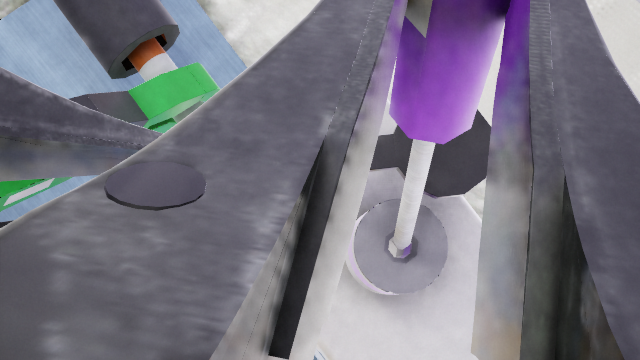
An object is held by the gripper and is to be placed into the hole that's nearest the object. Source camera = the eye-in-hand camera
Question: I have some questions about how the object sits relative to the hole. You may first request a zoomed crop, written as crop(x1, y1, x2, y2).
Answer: crop(350, 200, 450, 300)
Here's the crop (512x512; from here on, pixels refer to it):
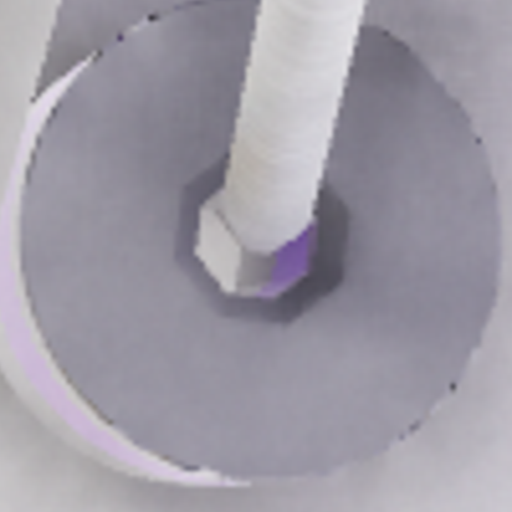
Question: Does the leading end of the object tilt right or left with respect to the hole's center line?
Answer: Right
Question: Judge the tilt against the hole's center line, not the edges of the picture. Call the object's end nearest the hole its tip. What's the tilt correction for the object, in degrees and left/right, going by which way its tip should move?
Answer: 4° left
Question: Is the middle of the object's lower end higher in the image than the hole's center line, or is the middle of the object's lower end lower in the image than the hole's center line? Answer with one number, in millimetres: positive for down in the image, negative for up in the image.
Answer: 0.0
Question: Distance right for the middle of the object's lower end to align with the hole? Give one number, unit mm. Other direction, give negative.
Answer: 0.5
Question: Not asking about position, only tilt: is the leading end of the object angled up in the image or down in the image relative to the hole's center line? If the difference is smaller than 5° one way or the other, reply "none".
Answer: Down
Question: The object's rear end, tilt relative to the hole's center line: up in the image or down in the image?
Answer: Up
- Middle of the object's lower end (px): (260, 232)
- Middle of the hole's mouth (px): (262, 235)
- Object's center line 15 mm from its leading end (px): (286, 118)
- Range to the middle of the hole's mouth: 22.5 cm
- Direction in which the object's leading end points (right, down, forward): [0.00, 0.48, 0.88]
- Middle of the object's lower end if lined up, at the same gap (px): (270, 233)
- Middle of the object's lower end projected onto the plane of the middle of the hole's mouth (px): (253, 235)
